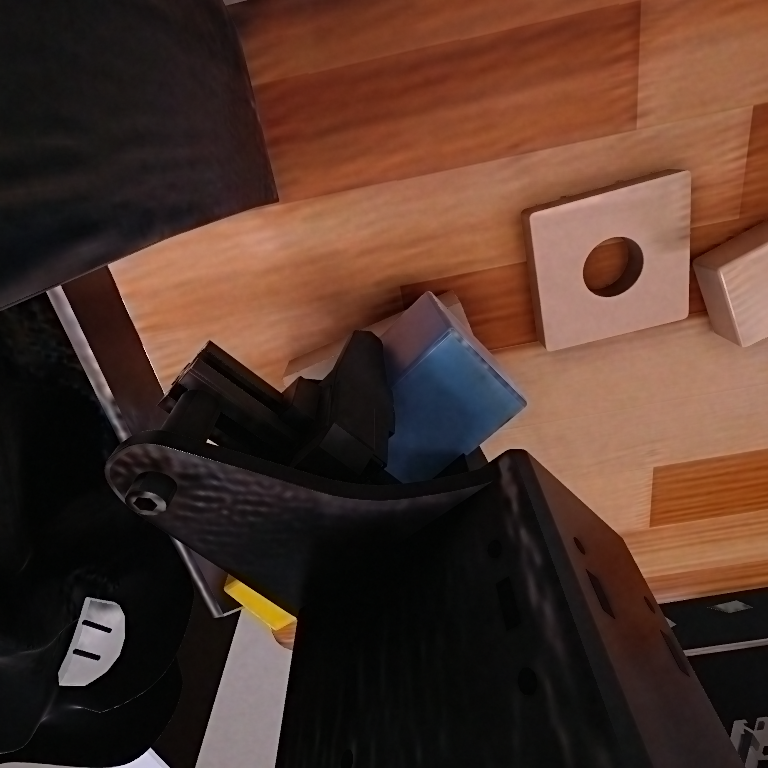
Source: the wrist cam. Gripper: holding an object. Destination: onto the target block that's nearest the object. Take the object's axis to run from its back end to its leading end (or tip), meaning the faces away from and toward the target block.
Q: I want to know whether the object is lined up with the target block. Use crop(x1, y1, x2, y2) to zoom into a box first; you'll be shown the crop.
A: crop(140, 100, 570, 530)
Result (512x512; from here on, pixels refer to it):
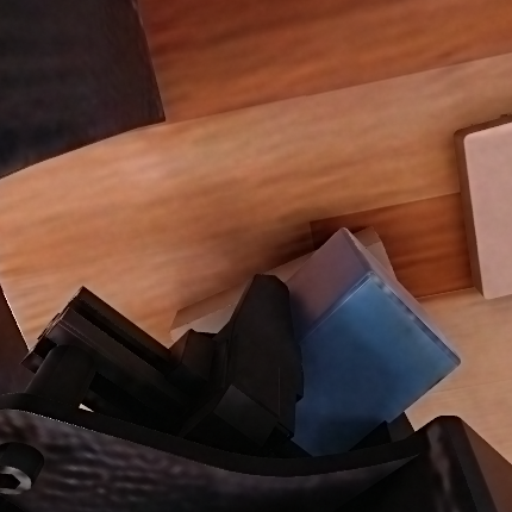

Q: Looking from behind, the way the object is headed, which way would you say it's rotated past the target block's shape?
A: Counterclockwise.

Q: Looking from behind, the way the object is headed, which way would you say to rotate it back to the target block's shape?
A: Clockwise.

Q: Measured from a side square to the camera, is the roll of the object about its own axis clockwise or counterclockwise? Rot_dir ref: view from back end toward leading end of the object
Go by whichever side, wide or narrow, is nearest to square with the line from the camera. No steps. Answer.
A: Counterclockwise

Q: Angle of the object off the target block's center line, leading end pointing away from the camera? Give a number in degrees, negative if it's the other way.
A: -1

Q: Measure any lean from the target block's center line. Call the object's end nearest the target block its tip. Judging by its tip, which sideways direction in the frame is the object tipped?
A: Left

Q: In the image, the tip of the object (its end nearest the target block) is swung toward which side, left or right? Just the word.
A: left

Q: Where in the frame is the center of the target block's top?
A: (294, 334)

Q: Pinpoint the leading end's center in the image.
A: (293, 350)

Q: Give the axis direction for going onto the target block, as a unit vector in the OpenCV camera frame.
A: [-0.02, -0.44, 0.90]

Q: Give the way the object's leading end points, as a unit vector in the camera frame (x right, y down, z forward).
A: [-0.10, -0.45, 0.89]

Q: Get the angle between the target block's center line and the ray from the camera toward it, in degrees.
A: 26

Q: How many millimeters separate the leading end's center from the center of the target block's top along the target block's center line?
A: 10.4 mm

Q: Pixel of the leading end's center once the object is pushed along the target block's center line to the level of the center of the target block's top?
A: (292, 332)

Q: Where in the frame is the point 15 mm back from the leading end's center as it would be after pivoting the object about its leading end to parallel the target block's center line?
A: (294, 381)
